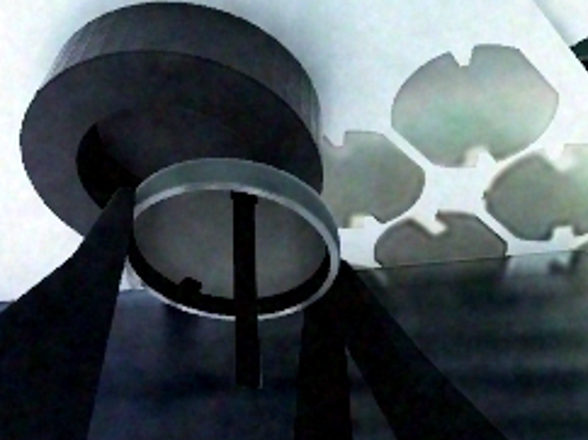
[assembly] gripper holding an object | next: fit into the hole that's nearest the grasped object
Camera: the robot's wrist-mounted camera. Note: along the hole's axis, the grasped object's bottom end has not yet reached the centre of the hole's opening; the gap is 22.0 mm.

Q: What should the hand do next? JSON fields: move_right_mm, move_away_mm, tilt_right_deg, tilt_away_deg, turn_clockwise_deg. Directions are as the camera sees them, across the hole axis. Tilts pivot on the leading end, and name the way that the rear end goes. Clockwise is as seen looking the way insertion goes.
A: {"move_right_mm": -16.8, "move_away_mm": 11.7, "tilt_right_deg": 0, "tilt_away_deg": 0, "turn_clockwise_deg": 0}
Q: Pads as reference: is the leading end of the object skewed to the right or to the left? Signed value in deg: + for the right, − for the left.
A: 2
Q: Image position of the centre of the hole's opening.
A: (170, 178)
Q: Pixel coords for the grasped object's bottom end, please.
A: (231, 227)
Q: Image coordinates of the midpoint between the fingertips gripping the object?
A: (226, 243)
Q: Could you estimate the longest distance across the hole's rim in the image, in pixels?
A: 191 px
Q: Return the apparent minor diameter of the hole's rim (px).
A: 130 px
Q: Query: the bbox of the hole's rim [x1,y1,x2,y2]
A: [76, 104, 264, 239]
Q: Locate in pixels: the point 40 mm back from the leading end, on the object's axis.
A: (208, 405)
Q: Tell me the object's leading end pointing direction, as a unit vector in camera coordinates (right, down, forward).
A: [0.10, -0.66, 0.74]
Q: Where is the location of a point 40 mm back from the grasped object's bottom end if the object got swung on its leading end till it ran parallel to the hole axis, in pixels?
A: (208, 404)
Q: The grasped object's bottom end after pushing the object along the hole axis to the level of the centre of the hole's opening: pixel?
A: (239, 159)
